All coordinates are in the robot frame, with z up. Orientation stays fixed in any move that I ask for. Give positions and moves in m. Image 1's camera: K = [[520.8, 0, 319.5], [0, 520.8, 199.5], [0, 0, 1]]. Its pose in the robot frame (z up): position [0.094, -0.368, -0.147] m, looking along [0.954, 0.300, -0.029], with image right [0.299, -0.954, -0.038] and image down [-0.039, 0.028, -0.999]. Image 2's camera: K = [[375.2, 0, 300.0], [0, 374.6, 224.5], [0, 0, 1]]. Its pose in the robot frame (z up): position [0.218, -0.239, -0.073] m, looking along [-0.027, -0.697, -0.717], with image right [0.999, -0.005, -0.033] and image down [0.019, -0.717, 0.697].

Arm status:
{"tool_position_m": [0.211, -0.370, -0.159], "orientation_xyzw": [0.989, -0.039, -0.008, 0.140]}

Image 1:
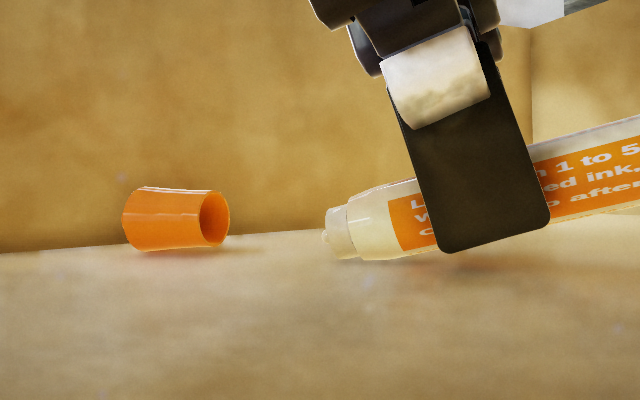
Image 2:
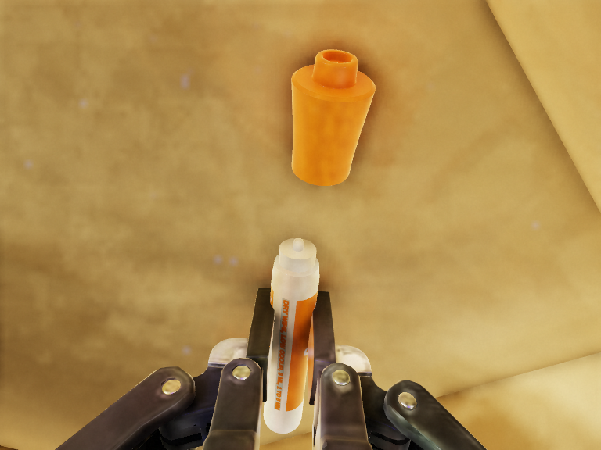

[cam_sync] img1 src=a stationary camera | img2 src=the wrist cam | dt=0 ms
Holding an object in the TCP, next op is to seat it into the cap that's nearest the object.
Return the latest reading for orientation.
[0.989, -0.039, -0.008, 0.140]
